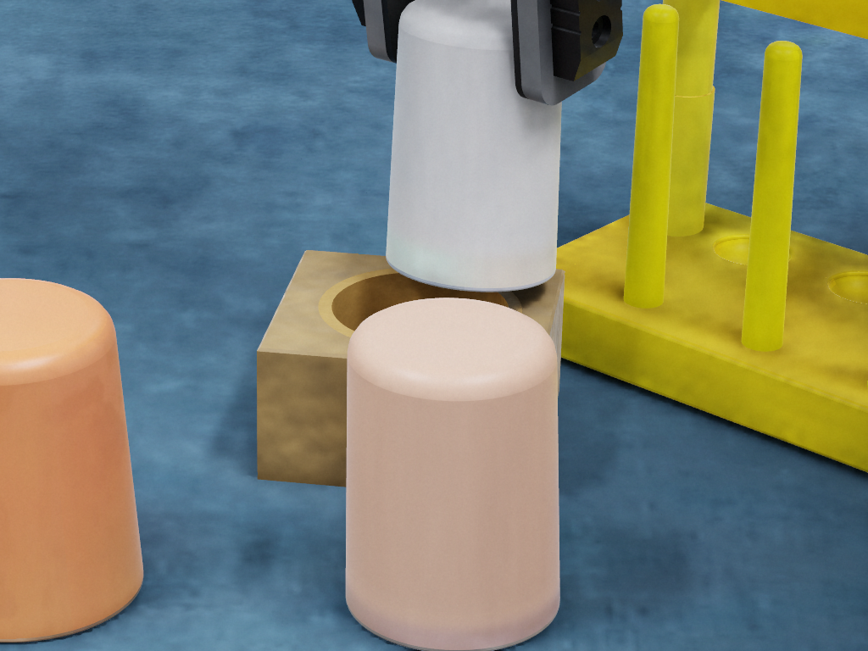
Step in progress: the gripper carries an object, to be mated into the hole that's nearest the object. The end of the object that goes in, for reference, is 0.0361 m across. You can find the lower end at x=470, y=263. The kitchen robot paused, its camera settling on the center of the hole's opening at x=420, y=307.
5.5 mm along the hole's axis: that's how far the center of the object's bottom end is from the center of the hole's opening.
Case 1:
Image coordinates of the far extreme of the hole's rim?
x=421, y=272

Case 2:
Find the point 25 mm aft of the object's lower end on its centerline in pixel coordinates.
x=480, y=150

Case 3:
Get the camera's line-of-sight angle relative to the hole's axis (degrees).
66

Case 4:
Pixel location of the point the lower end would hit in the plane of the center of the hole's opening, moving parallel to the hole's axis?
x=470, y=287

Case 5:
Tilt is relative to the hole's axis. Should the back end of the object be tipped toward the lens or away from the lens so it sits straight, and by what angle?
Toward the lens, 4°

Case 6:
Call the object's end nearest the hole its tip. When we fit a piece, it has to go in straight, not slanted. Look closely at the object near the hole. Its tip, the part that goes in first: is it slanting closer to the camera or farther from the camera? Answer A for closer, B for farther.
A

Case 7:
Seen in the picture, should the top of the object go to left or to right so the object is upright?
left

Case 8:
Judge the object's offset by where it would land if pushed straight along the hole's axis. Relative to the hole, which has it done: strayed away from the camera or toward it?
away

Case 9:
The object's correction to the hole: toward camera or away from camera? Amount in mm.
Toward camera, 10.9 mm.

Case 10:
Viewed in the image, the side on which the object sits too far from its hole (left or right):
Right

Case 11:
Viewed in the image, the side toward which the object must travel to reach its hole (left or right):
Left
